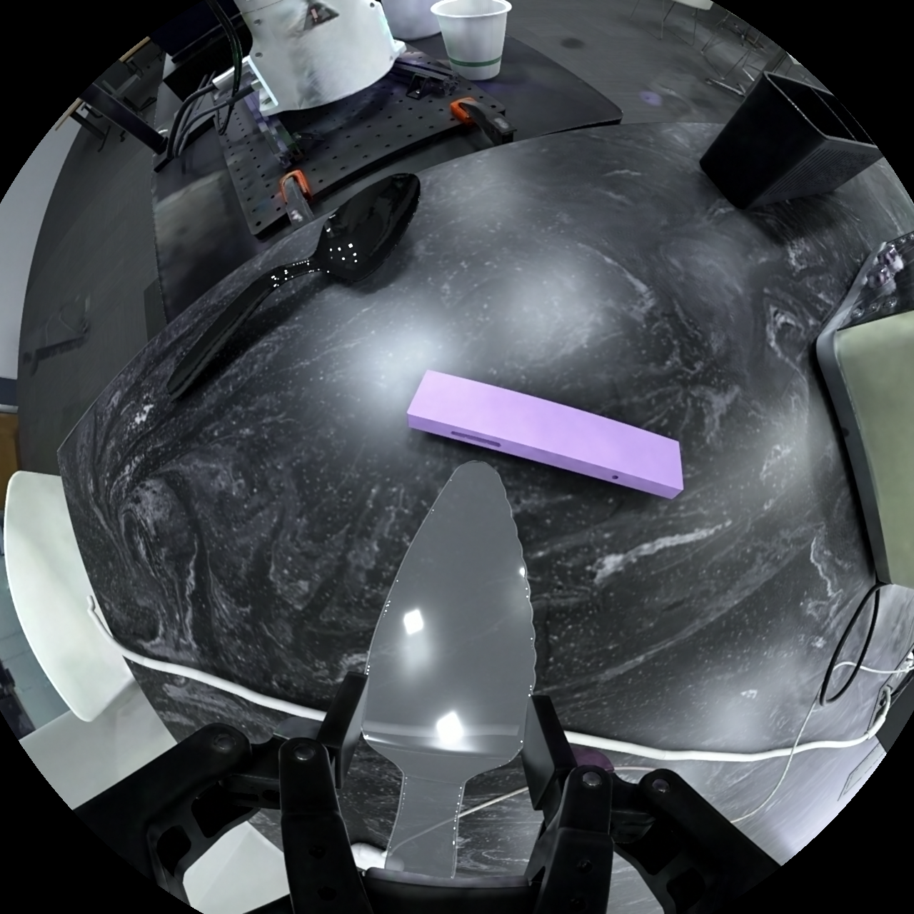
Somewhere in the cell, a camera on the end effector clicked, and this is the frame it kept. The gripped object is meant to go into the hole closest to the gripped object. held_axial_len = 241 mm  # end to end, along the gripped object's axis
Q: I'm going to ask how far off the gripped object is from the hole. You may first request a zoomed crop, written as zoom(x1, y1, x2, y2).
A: zoom(350, 380, 600, 630)
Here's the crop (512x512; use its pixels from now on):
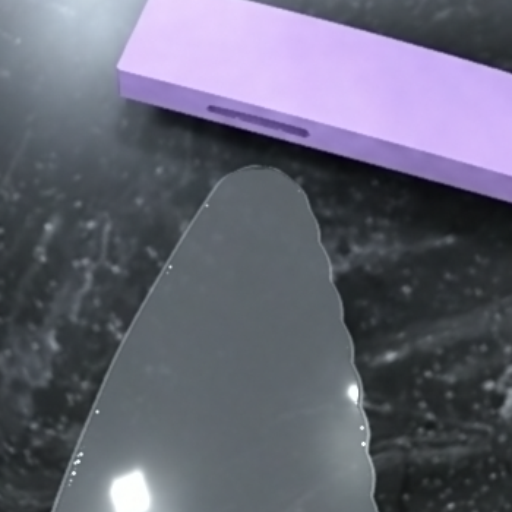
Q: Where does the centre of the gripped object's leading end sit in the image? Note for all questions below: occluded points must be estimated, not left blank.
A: (265, 165)
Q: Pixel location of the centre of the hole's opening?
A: (257, 120)
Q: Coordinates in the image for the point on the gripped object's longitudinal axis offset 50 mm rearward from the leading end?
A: (236, 386)
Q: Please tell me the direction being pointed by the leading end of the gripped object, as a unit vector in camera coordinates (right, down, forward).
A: [0.13, -0.83, 0.55]
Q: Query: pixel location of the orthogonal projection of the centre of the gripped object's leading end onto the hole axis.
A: (248, 152)
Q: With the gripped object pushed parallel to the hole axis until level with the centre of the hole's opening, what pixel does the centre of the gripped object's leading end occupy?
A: (274, 133)
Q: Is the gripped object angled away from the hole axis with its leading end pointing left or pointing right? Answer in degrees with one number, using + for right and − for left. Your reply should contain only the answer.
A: -8
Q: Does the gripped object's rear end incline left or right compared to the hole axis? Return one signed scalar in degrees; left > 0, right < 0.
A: -8
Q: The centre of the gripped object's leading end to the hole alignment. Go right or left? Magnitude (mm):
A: Left, 4 mm
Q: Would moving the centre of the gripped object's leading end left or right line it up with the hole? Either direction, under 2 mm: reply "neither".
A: Left
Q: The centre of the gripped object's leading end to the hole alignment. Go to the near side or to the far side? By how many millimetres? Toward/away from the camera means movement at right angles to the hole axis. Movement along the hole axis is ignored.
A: Near side, 3 mm
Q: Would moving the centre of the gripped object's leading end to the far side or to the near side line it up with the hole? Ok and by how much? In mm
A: Near side, 3 mm
